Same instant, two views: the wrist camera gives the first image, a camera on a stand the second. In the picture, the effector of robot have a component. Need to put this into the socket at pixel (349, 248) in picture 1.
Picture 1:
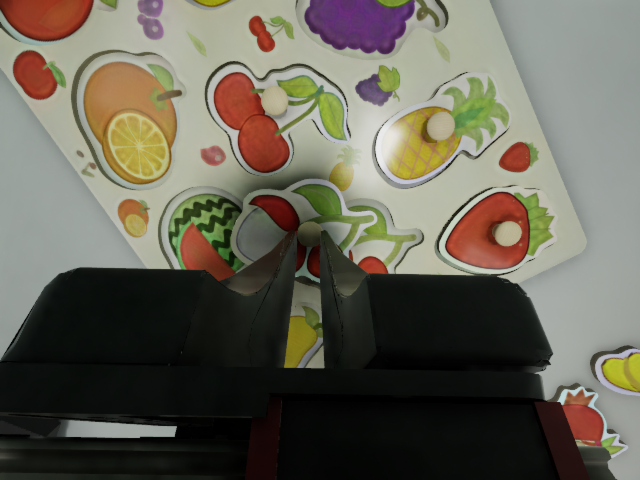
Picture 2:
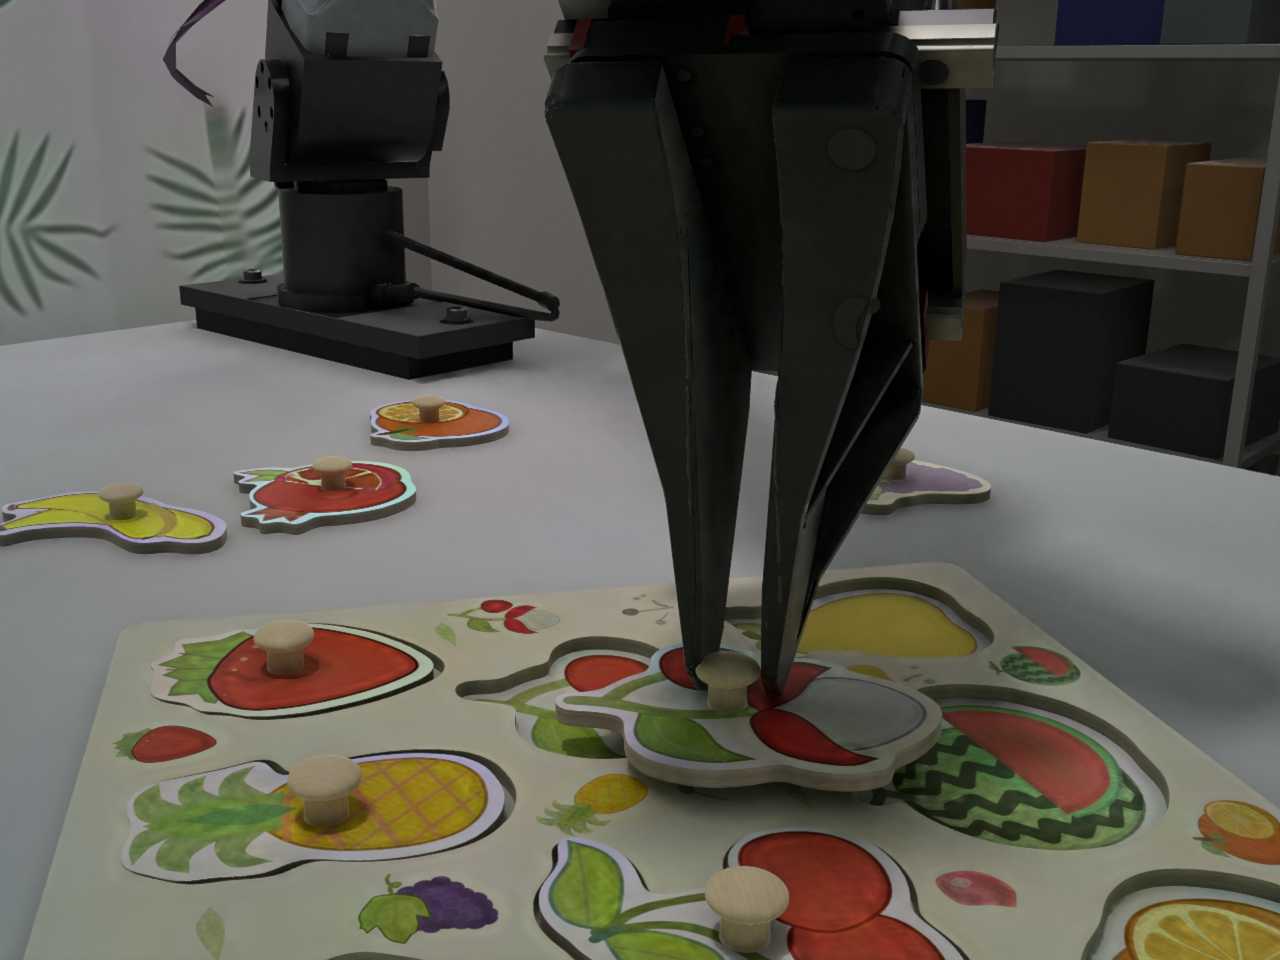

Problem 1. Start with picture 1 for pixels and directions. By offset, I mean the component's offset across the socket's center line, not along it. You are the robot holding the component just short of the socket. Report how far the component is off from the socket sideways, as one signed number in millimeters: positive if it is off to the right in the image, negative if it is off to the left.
-25.5 mm
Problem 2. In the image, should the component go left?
No
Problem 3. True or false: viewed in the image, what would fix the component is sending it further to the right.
True
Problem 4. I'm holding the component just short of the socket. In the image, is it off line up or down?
up
